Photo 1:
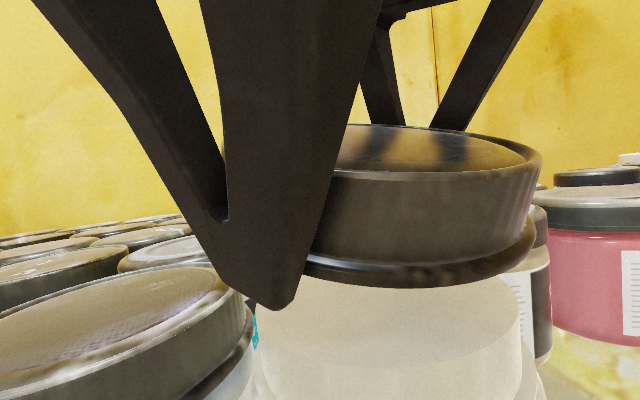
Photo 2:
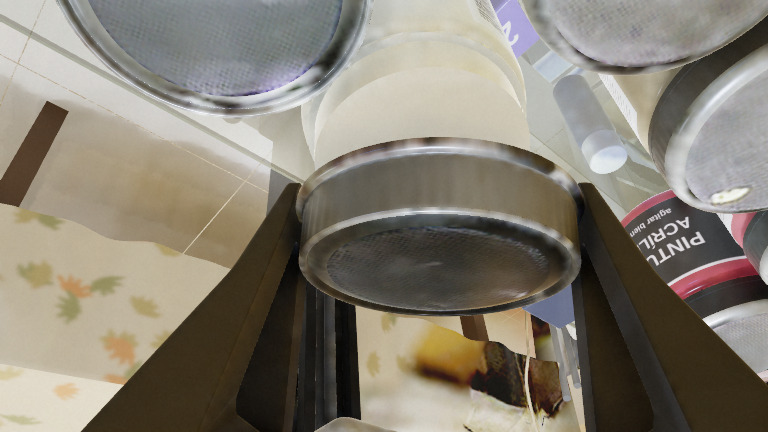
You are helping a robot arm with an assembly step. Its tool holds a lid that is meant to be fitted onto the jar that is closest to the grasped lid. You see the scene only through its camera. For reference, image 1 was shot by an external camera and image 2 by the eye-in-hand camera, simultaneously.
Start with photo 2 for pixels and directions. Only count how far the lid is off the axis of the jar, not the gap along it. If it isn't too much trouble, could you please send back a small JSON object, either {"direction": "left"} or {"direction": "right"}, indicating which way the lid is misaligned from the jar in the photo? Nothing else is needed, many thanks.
{"direction": "right"}
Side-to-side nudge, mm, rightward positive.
-0.8 mm
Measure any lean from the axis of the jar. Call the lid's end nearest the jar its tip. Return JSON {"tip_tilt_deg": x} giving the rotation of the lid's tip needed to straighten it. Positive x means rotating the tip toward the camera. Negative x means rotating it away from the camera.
{"tip_tilt_deg": -15}
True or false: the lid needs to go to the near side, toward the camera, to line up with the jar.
False
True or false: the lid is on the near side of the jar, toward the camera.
True
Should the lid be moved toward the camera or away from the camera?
away from the camera
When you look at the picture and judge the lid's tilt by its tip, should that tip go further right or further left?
The tip should go further left.
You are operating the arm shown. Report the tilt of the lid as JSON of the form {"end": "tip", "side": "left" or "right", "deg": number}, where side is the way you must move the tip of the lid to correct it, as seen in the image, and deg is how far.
{"end": "tip", "side": "left", "deg": 10}
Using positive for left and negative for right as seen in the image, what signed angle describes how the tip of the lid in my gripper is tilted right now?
-10°
